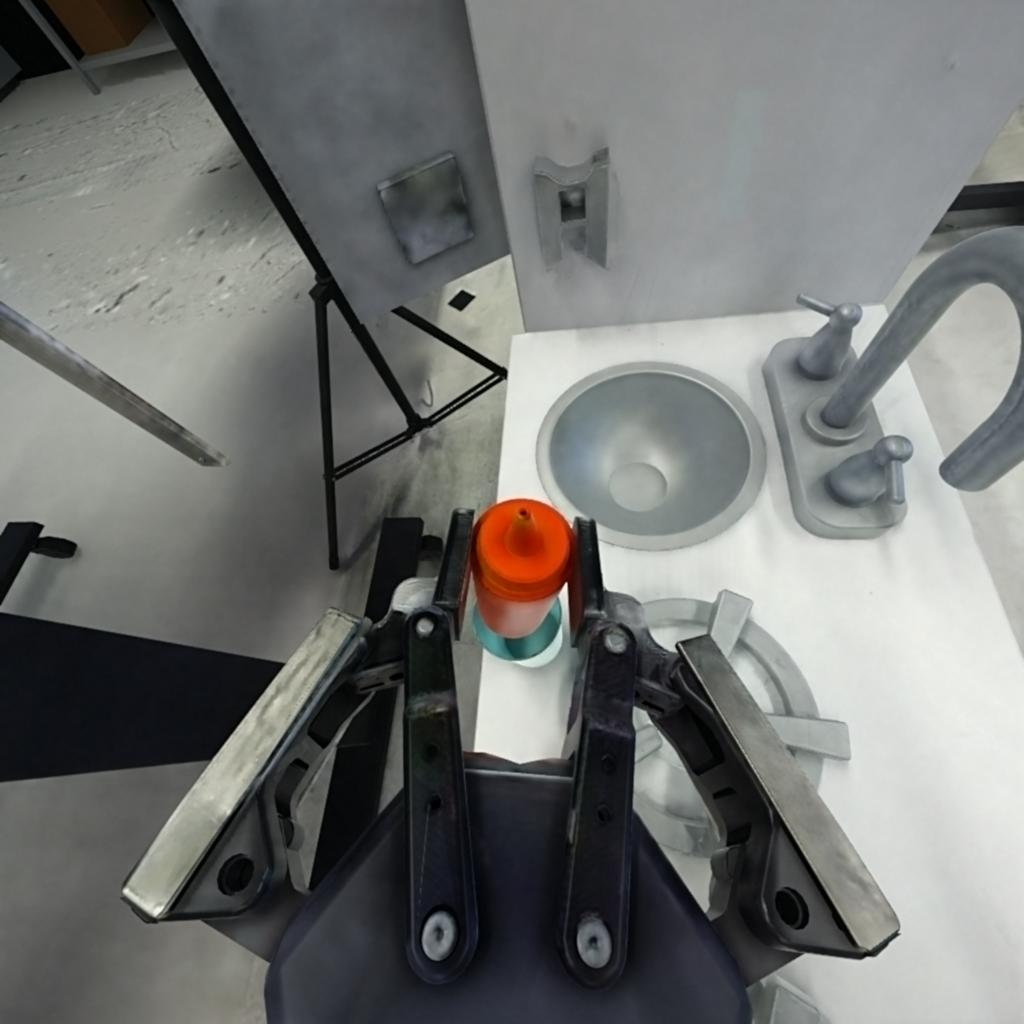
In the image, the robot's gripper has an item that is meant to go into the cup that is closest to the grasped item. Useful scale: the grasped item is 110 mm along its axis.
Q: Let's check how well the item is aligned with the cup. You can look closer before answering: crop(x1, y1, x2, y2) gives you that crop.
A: crop(390, 440, 650, 700)
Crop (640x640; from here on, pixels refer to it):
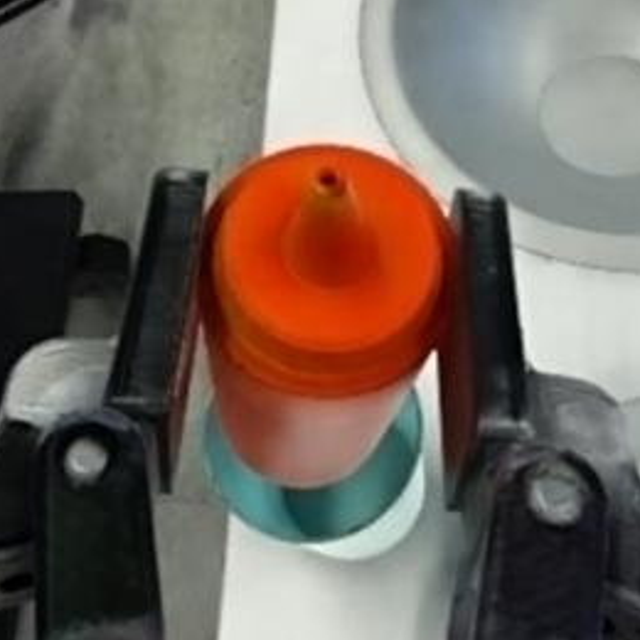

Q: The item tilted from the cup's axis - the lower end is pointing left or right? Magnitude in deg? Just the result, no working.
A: left, 11.7 deg

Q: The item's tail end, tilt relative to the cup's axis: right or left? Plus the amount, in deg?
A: right, 11.7 deg

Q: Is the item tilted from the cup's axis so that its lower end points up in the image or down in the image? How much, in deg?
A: up, 1.7 deg

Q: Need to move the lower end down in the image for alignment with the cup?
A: yes
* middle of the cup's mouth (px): [310, 426]
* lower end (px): [302, 401]
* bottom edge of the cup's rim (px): [310, 538]
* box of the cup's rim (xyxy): [205, 323, 417, 537]
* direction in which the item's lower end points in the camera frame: [-0.04, 0.40, 0.92]
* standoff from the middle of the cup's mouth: 12 mm
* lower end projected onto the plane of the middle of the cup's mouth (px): [311, 414]
